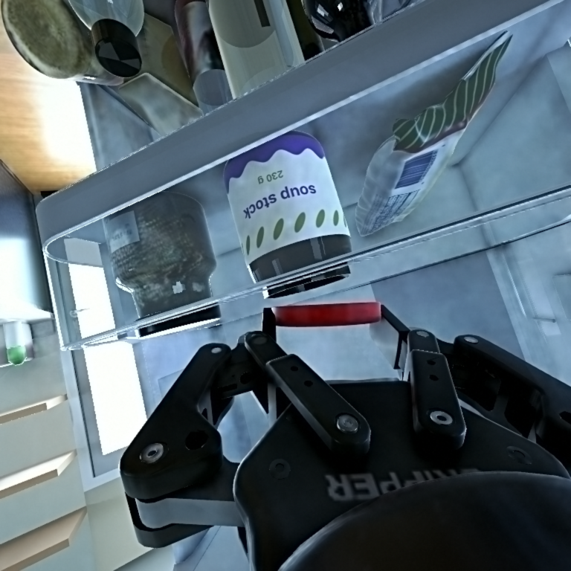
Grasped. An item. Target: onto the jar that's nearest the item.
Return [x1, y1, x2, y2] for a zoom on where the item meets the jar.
[230, 200, 410, 380]
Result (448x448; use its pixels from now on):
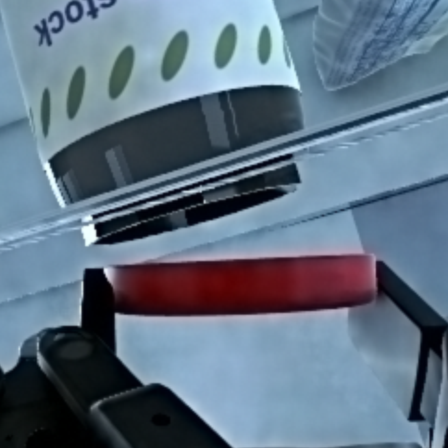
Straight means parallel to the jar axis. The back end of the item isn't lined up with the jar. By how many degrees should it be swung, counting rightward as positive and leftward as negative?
+12°
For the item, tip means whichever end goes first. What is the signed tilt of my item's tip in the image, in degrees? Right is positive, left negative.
12°
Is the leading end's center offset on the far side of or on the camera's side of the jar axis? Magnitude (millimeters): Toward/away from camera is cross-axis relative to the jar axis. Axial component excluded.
Can't tell exactly from this view: somewhere between 12 mm to the camera's side and 12 mm to the far side. I'd look again from closer, or from another side.
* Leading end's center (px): (235, 260)
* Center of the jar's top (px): (194, 217)
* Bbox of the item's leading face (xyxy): [103, 253, 374, 266]
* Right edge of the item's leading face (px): (371, 253)
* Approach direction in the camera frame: [-0.25, -0.96, 0.11]
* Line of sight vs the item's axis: 90°
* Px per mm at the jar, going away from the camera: 0.3
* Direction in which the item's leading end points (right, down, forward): [-0.05, -1.00, 0.08]
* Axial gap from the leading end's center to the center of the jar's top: 13 mm
